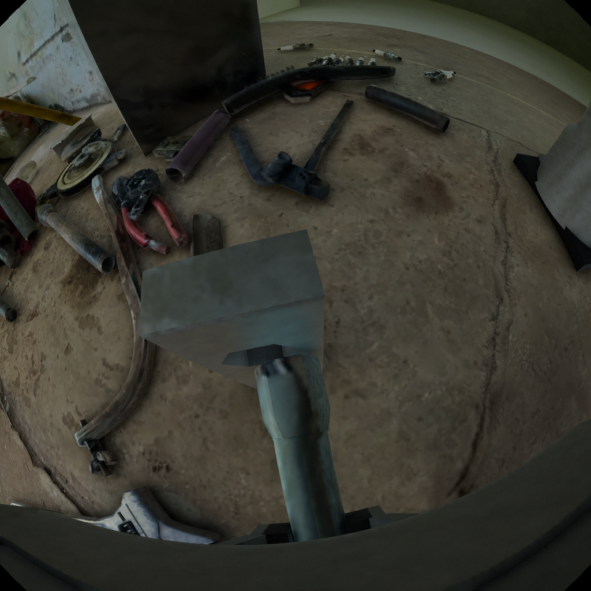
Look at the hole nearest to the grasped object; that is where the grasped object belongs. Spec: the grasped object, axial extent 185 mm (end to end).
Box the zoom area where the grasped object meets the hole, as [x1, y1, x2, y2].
[150, 280, 440, 570]
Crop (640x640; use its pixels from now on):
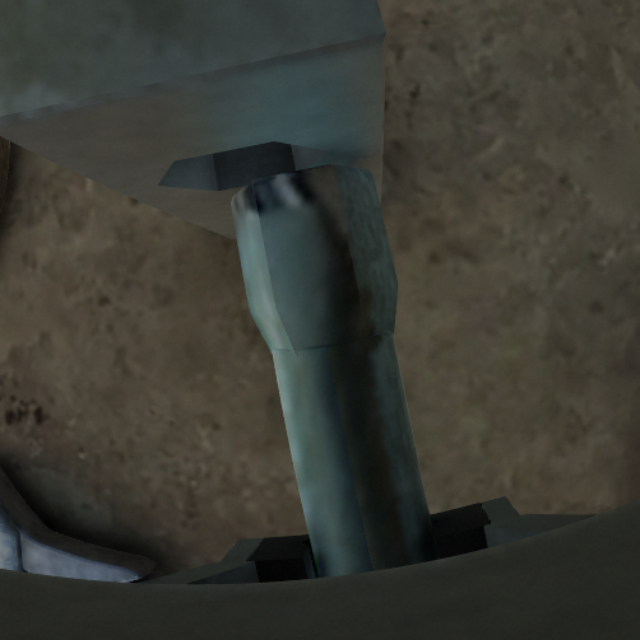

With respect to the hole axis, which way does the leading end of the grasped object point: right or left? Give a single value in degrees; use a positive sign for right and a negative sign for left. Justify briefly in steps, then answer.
Leading end at (300, 182)
50 mm back along its center line: (349, 444)
If it were straight, that would be at (354, 443)
The difference has a component of 4.6 px left
At about 5.68 px/mm, that's 4.6 / 5.68 = 0.8 mm
Its rear end leans asin(0.8 / 50) = 1° that way, so its leading end points right
=> +1

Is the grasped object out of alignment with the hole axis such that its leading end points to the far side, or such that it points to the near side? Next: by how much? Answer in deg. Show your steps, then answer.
Leading end at (300, 182)
50 mm back along its center line: (349, 444)
If it were straight, that would be at (354, 443)
The difference has a component of 0.3 px to the near side
At about 1.27 px/mm, that's 0.3 / 1.27 = 0.2 mm
Its rear end leans asin(0.2 / 50) = 0° that way
=> 0 degrees

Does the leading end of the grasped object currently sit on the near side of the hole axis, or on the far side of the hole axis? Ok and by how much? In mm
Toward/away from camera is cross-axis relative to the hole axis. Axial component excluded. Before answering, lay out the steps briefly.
Leading end at (300, 182), hole at (242, 169)
Gap along the axis ≈ 1.9 mm
Pushed straight in, it lands at (298, 173)
Its miss has a component of 13.0 px to the far side
Scale that way ≈ 1.24 px/mm
Offset = 13.0 / 1.24 = 10.5 mm
=> 10.5 mm to the far side

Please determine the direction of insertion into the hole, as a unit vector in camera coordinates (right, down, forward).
[-0.20, -0.89, 0.42]

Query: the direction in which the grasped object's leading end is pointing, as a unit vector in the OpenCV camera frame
[-0.18, -0.89, 0.42]

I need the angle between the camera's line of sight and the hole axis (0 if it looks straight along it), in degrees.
76

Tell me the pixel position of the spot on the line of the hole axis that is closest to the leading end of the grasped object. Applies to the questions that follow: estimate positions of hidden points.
(244, 180)
